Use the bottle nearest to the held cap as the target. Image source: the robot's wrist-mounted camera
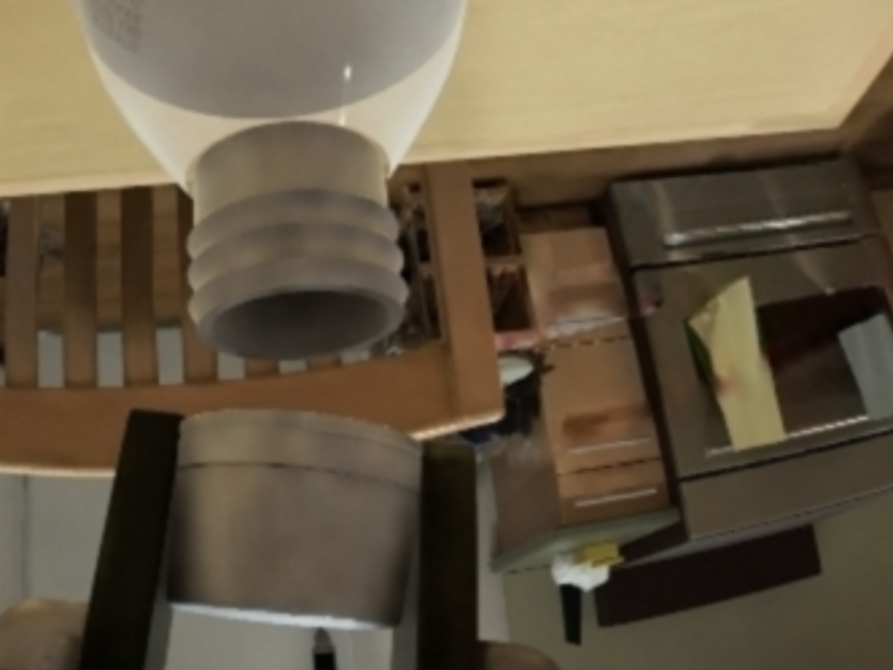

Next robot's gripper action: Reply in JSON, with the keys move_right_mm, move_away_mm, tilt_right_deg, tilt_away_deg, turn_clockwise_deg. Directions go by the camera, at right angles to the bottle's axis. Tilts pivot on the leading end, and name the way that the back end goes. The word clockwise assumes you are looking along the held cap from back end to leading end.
{"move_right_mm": 1.2, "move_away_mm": -14.2, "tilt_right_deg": 10, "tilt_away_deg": 1, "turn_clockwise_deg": 0}
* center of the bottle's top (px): (300, 326)
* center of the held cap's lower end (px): (300, 444)
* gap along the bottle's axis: 11.1 mm
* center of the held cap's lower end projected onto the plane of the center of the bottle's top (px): (294, 364)
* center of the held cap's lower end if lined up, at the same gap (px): (308, 415)
